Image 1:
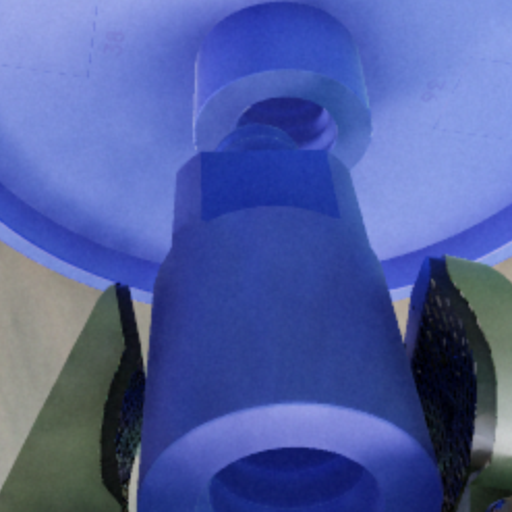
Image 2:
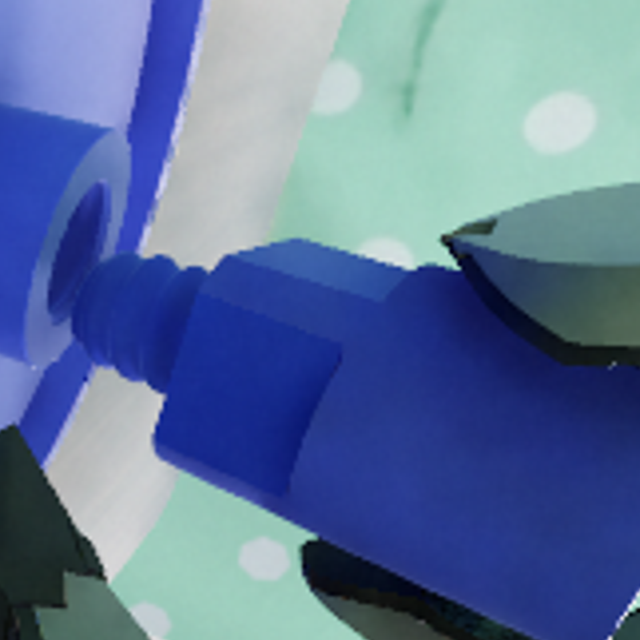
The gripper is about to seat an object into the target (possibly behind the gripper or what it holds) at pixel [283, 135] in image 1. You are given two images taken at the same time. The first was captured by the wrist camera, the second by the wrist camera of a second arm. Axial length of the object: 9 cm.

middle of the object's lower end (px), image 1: [254, 153]
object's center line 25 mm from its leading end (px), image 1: [261, 219]
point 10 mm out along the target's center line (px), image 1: [285, 166]
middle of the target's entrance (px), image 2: [79, 254]
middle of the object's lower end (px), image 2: [97, 299]
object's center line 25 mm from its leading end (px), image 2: [222, 346]
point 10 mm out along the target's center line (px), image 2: [132, 269]
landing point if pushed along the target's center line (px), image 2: [70, 291]
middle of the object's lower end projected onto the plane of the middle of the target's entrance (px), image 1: [254, 136]
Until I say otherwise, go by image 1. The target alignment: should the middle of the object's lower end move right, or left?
right
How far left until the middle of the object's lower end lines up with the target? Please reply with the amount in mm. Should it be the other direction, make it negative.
-7.0
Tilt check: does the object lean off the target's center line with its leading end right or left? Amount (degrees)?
2° left
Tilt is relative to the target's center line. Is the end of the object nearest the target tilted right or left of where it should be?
left
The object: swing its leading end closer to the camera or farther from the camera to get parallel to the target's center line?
closer
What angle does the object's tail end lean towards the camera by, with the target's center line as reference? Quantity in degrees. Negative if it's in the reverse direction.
14
